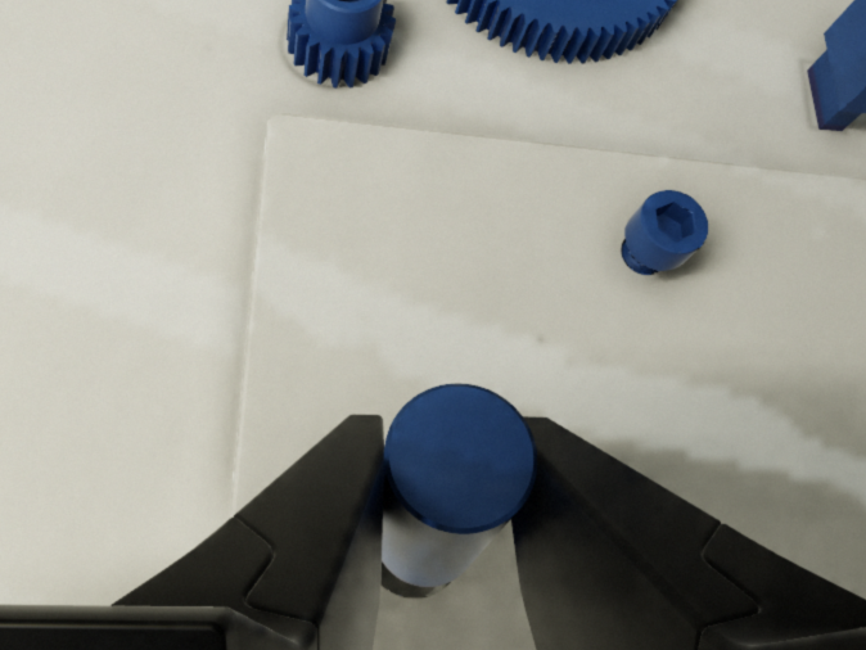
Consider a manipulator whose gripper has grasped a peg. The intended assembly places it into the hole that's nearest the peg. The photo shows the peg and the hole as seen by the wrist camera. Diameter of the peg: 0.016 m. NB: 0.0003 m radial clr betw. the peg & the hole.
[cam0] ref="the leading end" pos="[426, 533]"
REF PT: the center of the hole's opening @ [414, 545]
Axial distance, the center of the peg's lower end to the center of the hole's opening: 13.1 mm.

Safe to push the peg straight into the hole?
Not yet. Swing the peg's rear end 6° right, pivoting on its leading end. Then slide it straight in.
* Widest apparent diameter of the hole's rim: 103 px
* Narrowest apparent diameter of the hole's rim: 98 px
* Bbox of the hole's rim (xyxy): [364, 495, 463, 597]
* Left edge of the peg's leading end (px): [374, 533]
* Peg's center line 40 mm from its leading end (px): [452, 475]
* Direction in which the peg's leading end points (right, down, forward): [-0.03, 0.37, 0.93]
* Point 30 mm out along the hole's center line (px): [451, 518]
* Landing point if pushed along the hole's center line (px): [411, 544]
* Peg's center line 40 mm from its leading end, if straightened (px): [491, 486]
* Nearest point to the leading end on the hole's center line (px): [428, 534]
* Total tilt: 7°
